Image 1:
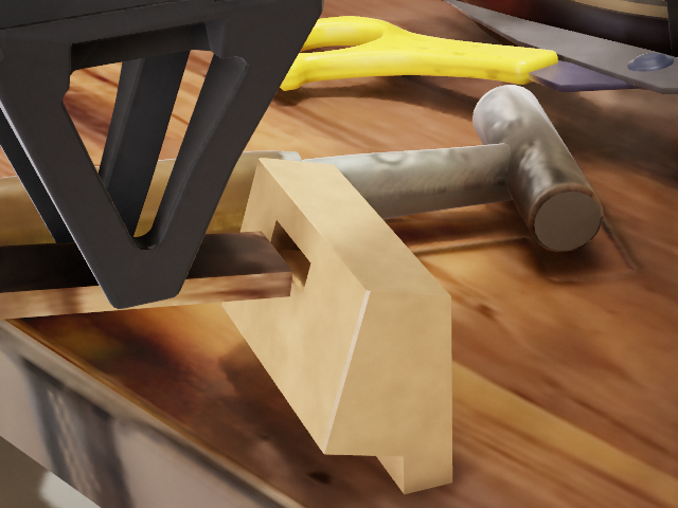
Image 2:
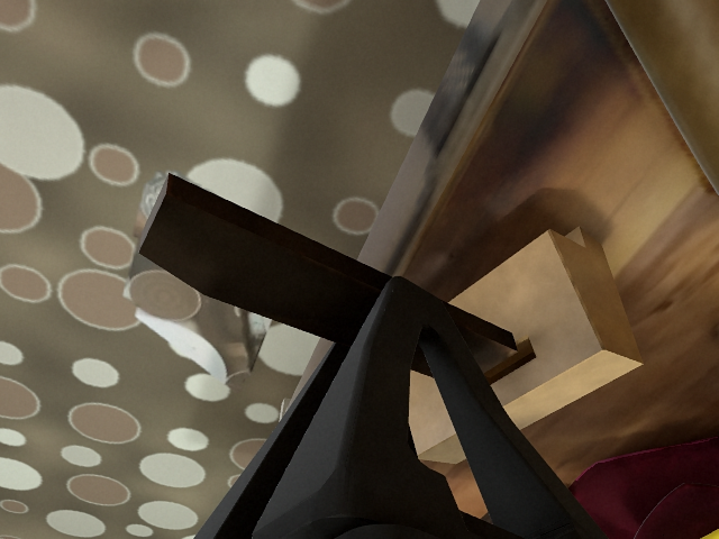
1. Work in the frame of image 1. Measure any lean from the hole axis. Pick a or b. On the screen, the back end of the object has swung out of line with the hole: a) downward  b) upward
a
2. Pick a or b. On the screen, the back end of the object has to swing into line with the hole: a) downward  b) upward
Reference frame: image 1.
b
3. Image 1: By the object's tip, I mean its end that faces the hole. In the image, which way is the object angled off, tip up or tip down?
Tip up
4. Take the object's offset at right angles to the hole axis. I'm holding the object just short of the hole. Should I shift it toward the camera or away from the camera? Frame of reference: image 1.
I should shift it away from the camera.
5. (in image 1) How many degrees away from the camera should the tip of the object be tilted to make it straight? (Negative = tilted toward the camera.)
2°
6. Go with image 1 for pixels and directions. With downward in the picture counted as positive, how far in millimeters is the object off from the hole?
+2 mm
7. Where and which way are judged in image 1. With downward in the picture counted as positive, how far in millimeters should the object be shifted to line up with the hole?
-2 mm
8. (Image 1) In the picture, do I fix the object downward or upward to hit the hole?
Fix it upward in the picture.
